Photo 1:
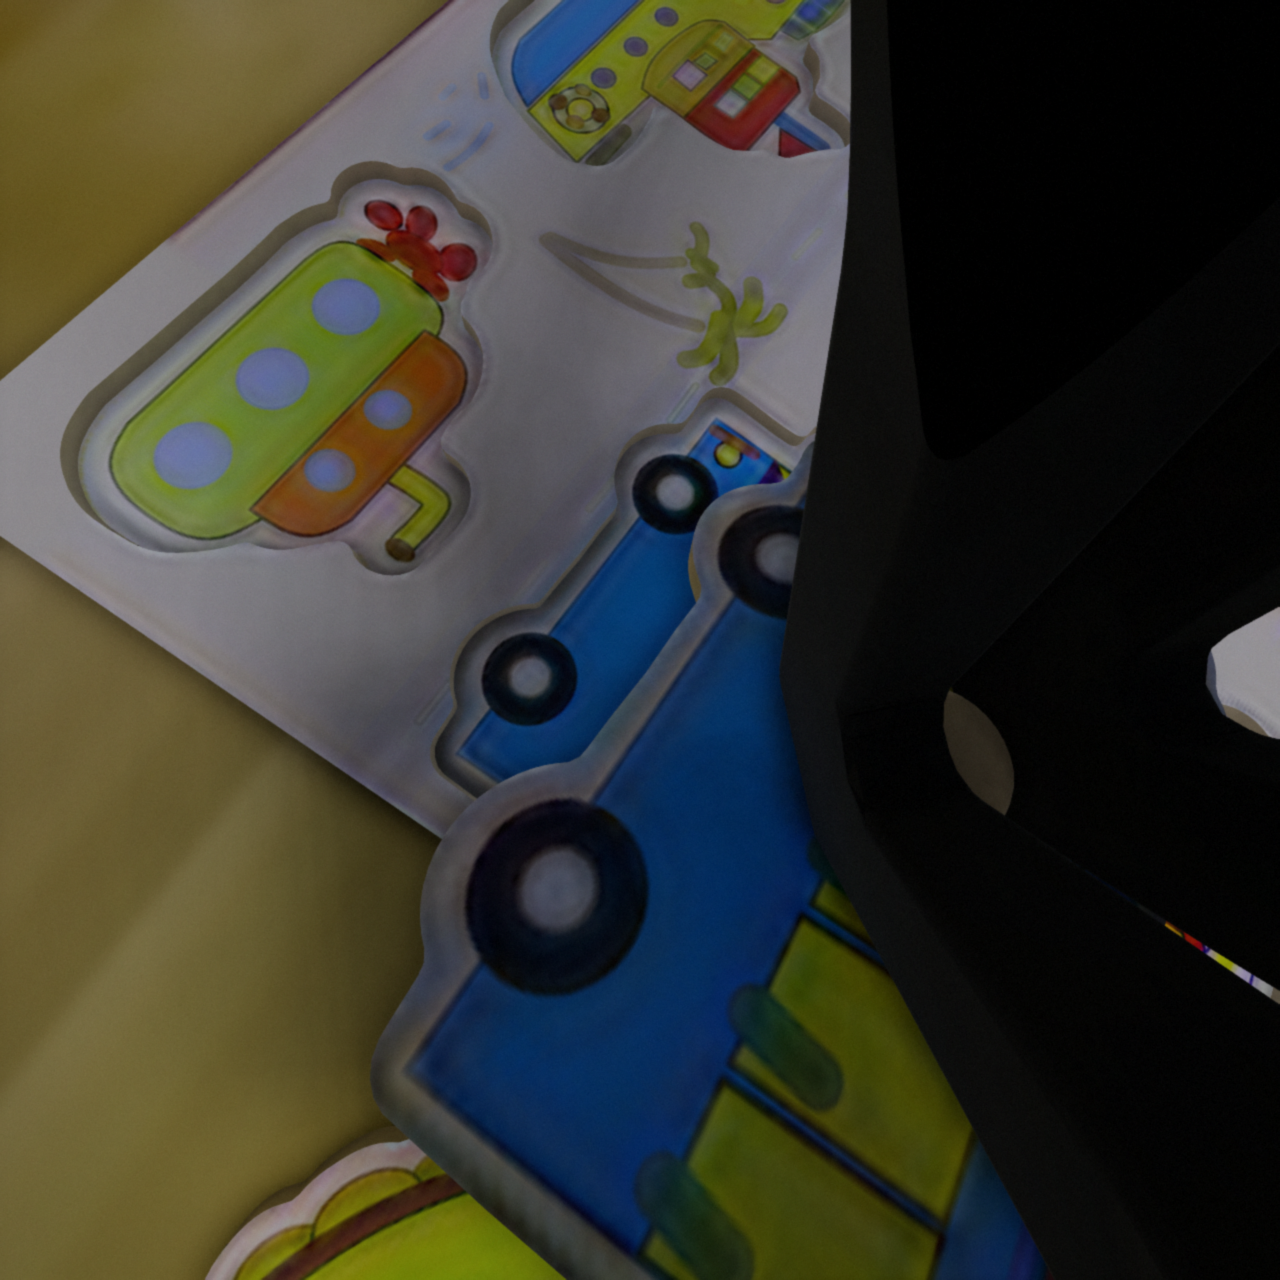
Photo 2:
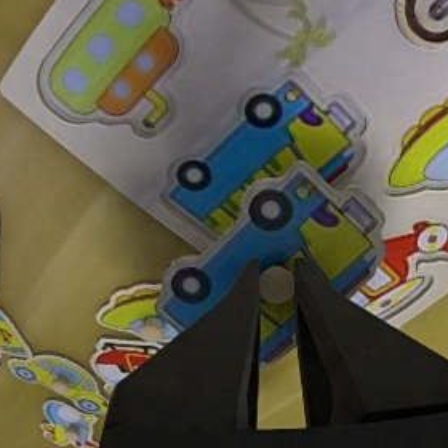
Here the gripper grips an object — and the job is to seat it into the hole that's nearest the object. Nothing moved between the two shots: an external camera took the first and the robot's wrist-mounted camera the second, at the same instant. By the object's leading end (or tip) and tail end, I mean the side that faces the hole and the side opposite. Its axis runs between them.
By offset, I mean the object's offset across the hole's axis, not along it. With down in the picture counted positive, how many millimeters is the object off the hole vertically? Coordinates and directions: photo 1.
21.9 mm
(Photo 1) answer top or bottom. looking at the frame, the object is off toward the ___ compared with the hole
bottom
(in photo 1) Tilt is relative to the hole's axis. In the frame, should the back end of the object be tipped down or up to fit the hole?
down
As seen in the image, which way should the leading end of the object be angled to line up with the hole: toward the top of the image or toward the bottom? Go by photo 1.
top
